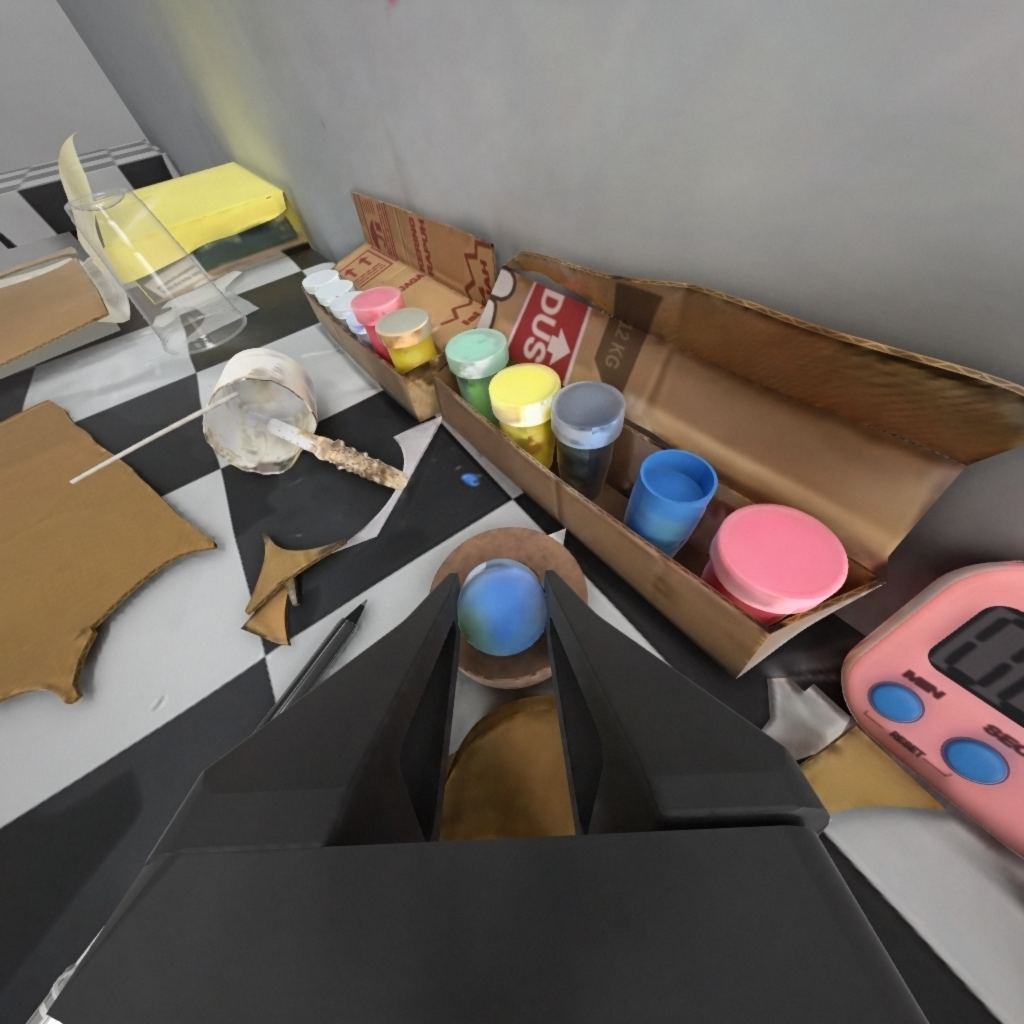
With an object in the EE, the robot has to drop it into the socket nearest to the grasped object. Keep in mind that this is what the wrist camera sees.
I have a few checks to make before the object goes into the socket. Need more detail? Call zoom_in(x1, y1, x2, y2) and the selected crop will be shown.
zoom_in(390, 480, 620, 710)
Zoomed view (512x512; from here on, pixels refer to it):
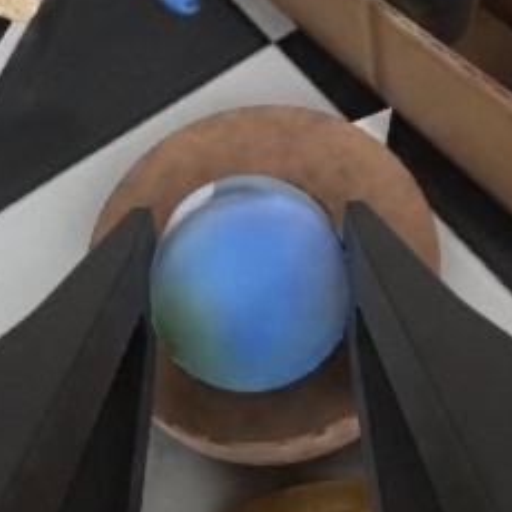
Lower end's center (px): (248, 267)
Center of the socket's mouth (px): (258, 253)
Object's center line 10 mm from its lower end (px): (251, 288)
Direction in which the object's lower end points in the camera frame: [-0.06, -0.05, 1.00]
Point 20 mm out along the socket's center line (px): (242, 201)
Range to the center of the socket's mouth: 14.2 cm
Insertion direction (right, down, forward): [0.11, 0.58, 0.81]
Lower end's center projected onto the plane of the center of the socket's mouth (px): (259, 299)
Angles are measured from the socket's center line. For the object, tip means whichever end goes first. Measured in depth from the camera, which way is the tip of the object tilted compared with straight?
Away from the camera
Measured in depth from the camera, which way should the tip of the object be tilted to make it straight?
Toward the camera
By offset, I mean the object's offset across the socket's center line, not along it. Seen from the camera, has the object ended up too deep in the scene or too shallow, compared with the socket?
Too shallow
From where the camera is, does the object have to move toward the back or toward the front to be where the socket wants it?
back
